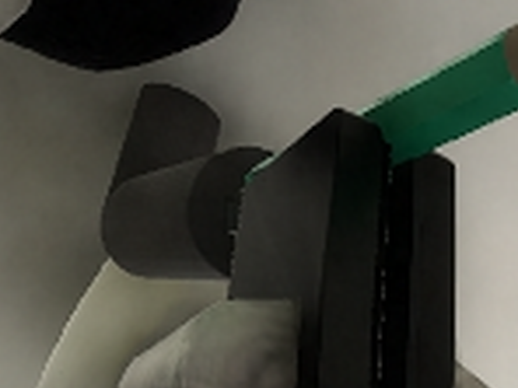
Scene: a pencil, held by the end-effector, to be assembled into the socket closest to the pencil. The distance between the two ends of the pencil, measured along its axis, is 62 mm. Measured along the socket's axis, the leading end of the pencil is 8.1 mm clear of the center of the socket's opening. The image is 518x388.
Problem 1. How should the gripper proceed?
Tilt the pencil's tail end 9° down in the image and 11° towards the camera, pivoting on its leading end. Shift the pencil 2.9 mm down in the image and 0.5 mm away from the camera. Then push it straight in.
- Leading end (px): (269, 190)
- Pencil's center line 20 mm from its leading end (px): (359, 146)
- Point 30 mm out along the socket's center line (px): (355, 199)
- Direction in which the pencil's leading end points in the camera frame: [-0.54, 0.36, 0.76]
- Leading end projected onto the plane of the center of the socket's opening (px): (245, 194)
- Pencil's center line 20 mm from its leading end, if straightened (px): (339, 177)
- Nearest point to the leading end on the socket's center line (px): (276, 210)
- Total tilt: 14°
